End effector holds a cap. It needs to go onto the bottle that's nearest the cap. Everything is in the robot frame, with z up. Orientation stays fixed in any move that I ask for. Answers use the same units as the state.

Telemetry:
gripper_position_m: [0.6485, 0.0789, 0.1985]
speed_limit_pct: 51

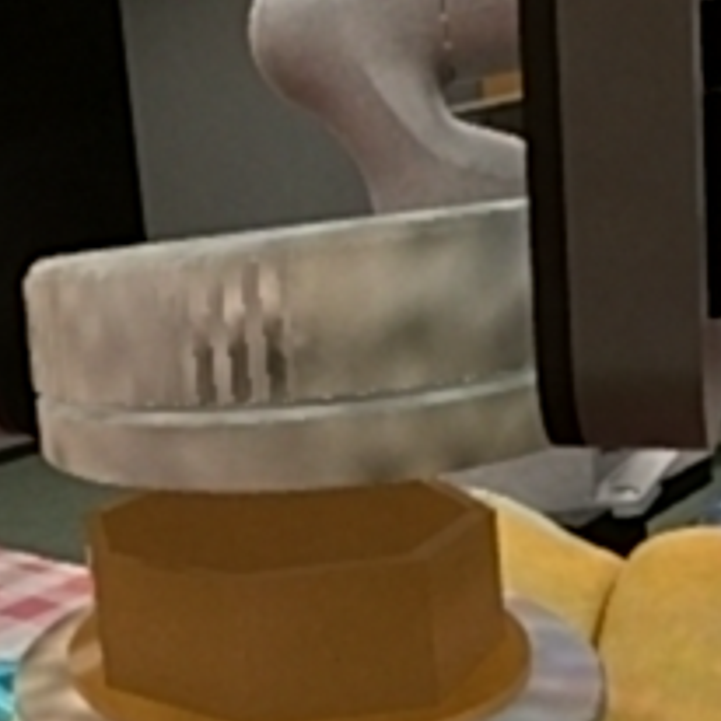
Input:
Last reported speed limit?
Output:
51%
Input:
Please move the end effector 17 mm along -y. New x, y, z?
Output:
[0.6485, 0.0619, 0.1985]
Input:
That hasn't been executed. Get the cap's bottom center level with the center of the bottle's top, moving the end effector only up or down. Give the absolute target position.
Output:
[0.6485, 0.0789, 0.1913]
